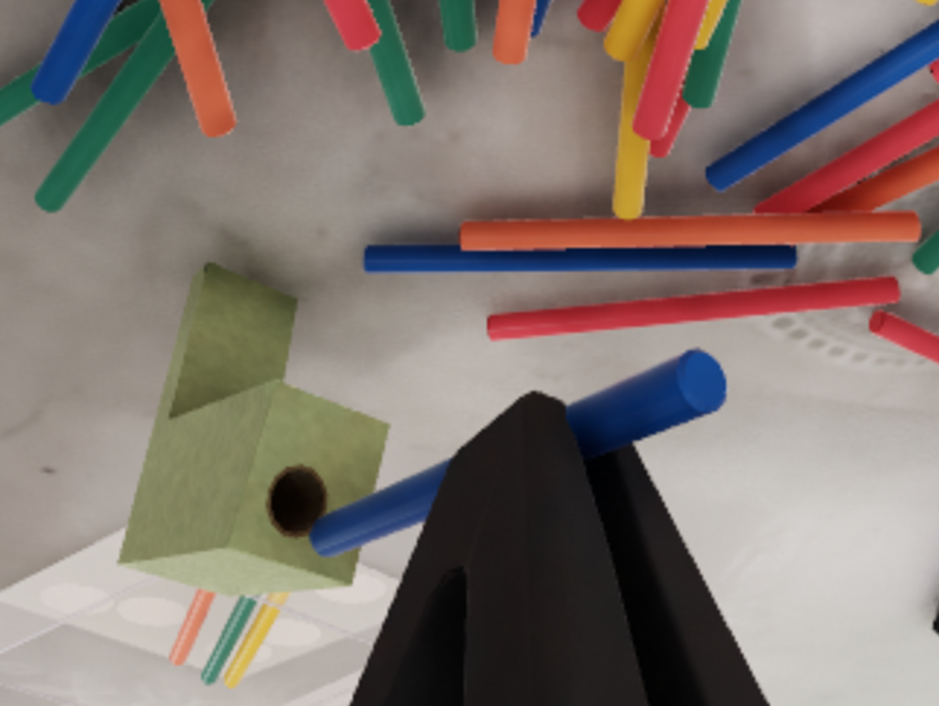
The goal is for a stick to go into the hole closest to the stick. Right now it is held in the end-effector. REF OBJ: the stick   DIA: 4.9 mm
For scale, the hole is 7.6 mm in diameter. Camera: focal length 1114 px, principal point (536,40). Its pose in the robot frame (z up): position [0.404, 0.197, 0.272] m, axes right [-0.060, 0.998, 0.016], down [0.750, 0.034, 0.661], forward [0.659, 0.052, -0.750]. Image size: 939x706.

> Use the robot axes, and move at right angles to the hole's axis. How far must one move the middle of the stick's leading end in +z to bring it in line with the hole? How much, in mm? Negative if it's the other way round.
-4.0
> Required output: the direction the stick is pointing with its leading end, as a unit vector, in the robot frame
[0.86, -0.46, -0.23]
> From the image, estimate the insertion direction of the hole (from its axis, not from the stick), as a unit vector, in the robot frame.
[0.78, -0.56, -0.28]
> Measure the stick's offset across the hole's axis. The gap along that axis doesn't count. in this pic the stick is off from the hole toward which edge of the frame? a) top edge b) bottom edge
b
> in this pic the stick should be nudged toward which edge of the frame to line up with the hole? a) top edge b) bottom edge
a
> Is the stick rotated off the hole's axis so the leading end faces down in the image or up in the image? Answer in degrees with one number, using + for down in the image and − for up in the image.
+5.5
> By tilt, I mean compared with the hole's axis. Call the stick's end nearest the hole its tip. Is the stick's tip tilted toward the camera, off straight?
No.
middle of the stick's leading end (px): (327,536)
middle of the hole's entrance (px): (297,501)
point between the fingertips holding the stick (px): (537,435)
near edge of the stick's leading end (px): (308,540)
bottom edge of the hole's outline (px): (300,532)
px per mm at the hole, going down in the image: 8.3
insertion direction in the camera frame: [-0.61, 0.38, 0.69]
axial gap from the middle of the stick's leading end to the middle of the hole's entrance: 6.4 mm
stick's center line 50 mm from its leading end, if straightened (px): (587,496)
